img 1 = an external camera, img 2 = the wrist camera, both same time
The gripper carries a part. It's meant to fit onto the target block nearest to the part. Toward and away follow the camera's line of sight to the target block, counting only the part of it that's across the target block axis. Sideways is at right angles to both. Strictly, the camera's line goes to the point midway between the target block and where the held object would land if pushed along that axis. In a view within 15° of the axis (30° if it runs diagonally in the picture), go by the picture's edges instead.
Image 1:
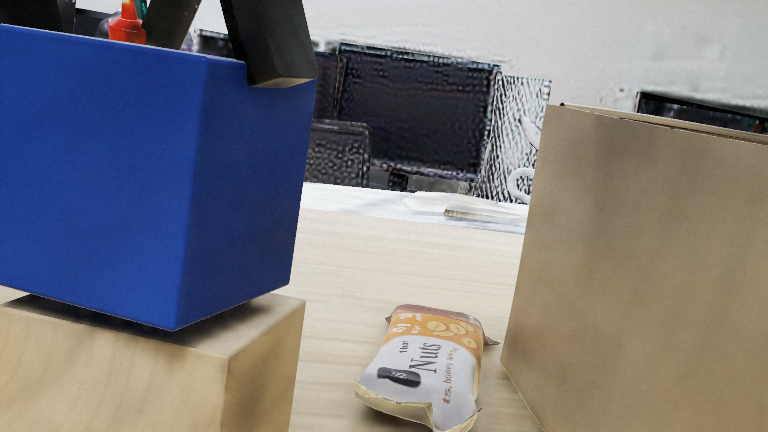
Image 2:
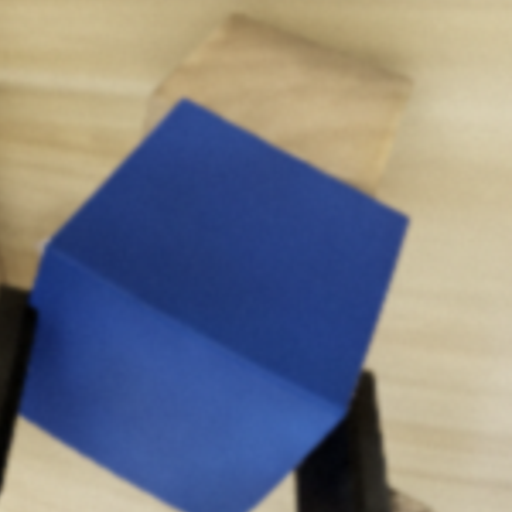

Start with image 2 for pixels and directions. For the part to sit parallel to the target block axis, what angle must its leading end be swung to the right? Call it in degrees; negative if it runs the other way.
0
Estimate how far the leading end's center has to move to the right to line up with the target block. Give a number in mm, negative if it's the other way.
-4.8
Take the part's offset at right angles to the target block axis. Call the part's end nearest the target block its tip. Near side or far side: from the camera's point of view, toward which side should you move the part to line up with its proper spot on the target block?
Far side
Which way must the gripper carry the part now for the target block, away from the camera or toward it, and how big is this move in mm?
Away from the camera, 4.7 mm.
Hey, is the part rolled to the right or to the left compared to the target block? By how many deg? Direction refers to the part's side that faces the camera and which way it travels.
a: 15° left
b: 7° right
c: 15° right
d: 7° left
b
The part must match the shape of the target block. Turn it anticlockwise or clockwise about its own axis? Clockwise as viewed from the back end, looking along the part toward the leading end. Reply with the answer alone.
anticlockwise
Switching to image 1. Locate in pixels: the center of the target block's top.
[166, 301]
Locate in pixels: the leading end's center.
[137, 281]
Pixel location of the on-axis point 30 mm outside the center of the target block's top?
[180, 170]
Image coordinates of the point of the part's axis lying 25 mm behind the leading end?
[149, 169]
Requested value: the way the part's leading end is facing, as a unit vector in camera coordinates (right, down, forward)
[-0.15, 0.98, 0.15]
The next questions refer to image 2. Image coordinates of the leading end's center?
[251, 241]
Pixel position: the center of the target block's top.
[231, 231]
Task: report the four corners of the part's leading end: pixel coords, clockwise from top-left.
[183, 93], [413, 215], [307, 361], [119, 256]
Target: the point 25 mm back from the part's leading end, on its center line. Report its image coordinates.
[206, 317]
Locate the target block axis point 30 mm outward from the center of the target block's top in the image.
[175, 319]
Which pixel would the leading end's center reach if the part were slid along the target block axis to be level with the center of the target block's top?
[258, 228]
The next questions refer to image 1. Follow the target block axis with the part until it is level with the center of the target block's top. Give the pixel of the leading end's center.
[135, 300]
